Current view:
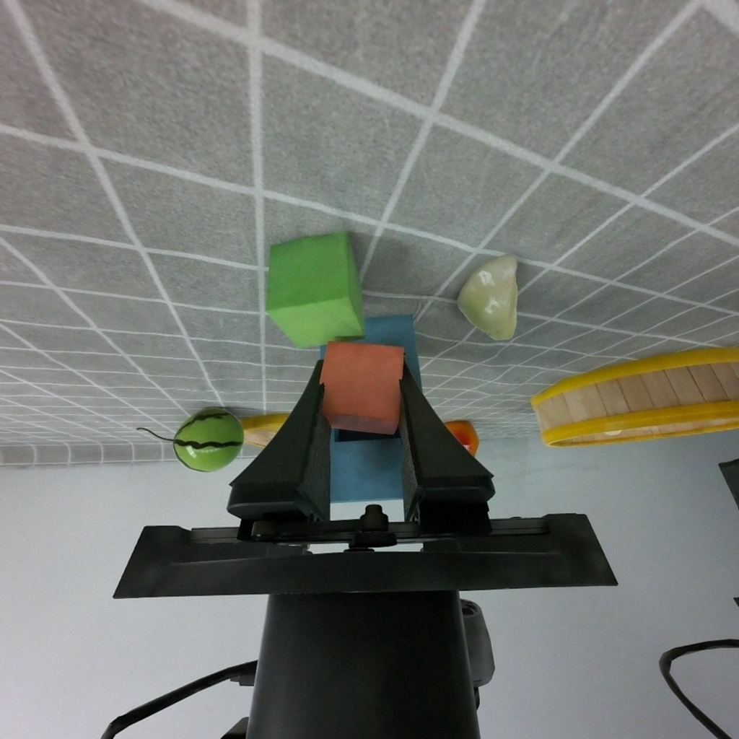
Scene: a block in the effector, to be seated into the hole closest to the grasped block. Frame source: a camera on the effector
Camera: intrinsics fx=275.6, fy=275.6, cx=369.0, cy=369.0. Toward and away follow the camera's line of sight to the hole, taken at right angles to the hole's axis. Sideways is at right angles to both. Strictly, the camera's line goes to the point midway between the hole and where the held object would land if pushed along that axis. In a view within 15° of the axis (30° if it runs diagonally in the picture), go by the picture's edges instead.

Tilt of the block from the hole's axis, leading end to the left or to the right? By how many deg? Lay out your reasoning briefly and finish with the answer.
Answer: Leading end at [364, 400]
30 mm back along its center line: [361, 381]
If it were straight, that would be at [354, 382]
The difference has a component of 7.2 px to the right
At about 2.25 px/mm, that's 7.2 / 2.25 = 3.2 mm
Its rear end leans asin(3.2 / 30) = 6° that way, so its leading end points to the left
Answer: left, 6°

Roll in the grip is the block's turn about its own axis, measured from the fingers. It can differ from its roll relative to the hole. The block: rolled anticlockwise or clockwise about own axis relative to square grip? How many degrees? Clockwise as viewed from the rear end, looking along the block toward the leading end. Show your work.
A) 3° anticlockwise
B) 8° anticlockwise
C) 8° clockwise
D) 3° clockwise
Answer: Across its leading end, its midline runs from [332, 397] to [396, 403]
Square in the fingers, that would run from [332, 401] to [396, 399]
So it's rolled about 8° clockwise
Answer: C

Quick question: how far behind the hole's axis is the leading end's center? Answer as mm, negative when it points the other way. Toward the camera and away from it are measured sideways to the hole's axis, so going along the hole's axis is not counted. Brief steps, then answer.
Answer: Leading end at [364, 400], hole at [366, 407]
Gap along the axis ≈ 6.0 mm
Pushed straight in, it lands at [365, 403]
Its miss has a component of 4.0 px away from the viewer
Scale that way ≈ 1.71 px/mm
Offset = 4.0 / 1.71 = 2.3 mm
Answer: +2.3

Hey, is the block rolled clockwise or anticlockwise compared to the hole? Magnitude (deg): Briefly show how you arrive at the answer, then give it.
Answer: Across its leading end, its midline runs from [332, 397] to [396, 403]
Matched to the hole, that would run from [332, 402] to [396, 398]
So it's rolled about 9° clockwise
Answer: clockwise, 9°
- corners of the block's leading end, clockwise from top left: [337, 369], [398, 375], [394, 435], [327, 428]
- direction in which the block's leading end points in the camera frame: [0.02, 0.39, 0.92]
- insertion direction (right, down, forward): [0.13, 0.37, 0.92]
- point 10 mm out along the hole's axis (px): [363, 403]
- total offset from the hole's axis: 2.6 mm
